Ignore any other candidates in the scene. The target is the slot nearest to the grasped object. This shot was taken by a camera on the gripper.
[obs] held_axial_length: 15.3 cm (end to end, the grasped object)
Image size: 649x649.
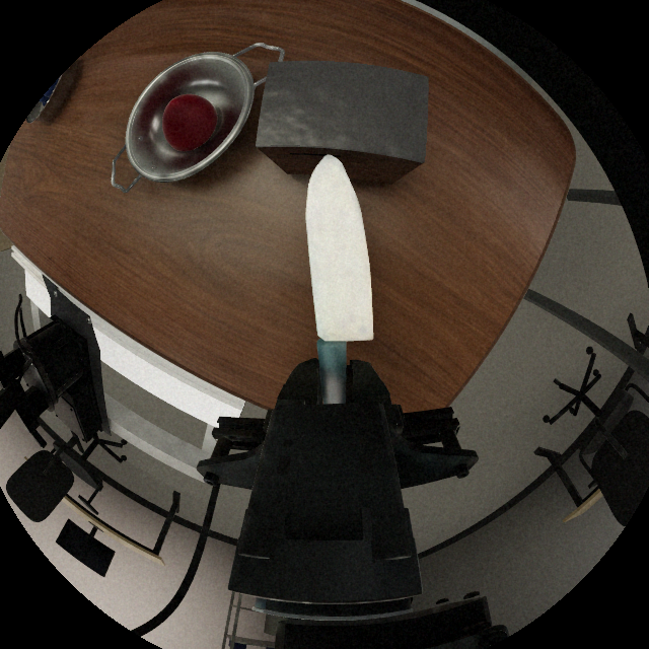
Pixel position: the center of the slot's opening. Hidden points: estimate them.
(314, 154)
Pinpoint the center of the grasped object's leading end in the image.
(328, 154)
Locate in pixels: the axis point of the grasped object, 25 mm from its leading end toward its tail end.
(332, 211)
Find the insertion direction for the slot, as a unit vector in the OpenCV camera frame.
[0.10, -0.91, -0.39]
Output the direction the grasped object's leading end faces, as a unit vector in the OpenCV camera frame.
[-0.07, -0.92, -0.38]
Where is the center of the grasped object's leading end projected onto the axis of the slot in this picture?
(314, 159)
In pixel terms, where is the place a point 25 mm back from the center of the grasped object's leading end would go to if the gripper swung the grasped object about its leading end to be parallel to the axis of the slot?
(323, 211)
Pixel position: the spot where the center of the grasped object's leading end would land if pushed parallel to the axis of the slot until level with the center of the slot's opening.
(329, 150)
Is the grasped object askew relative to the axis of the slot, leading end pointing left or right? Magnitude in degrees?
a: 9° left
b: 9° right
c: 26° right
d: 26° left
a
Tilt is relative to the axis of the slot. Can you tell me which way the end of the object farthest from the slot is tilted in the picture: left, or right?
Right
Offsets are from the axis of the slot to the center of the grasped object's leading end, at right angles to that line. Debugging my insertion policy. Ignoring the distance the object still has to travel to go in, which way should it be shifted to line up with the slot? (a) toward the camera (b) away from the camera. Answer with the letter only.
b
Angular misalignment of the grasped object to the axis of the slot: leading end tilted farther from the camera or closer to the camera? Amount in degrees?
1° farther
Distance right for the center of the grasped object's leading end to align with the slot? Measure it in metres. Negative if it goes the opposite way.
-0.0060
